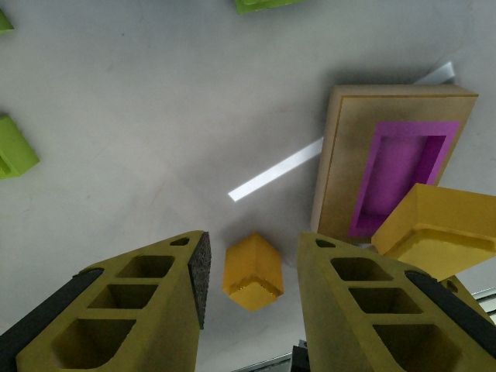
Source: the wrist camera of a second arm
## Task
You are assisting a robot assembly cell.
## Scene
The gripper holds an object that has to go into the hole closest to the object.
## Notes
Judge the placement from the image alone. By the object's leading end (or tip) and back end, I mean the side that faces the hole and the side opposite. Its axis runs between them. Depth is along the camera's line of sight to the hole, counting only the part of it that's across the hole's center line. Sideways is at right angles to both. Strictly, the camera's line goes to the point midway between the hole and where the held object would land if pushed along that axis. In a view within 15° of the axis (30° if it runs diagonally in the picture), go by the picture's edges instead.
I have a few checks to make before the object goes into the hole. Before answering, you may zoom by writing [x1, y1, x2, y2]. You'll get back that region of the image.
[276, 100, 496, 320]
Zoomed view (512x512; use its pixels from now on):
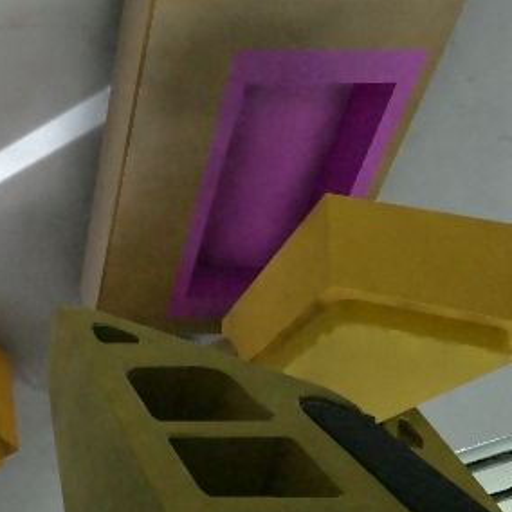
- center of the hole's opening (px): (278, 202)
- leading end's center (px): (341, 283)
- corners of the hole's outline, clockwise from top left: (245, 83), (397, 82), (305, 298), (184, 298)
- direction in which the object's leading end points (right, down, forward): [0.27, -0.83, 0.49]
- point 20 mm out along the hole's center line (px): (316, 251)
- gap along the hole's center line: 30.9 mm
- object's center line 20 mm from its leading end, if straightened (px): (395, 352)
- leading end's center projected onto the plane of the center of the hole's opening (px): (279, 203)
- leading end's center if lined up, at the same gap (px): (340, 282)

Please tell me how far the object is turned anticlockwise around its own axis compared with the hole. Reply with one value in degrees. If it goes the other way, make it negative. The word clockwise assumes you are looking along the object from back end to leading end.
1

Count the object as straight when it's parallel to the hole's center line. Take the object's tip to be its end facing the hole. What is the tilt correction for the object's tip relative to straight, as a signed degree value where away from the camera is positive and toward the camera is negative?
+8°

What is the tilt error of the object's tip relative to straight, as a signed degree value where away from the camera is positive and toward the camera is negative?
-8°

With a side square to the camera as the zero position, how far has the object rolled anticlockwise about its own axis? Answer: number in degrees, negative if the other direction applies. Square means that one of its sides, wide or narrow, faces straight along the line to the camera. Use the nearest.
-24

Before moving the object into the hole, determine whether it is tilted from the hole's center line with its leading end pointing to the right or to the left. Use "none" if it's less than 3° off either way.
right

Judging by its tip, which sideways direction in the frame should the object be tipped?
Left
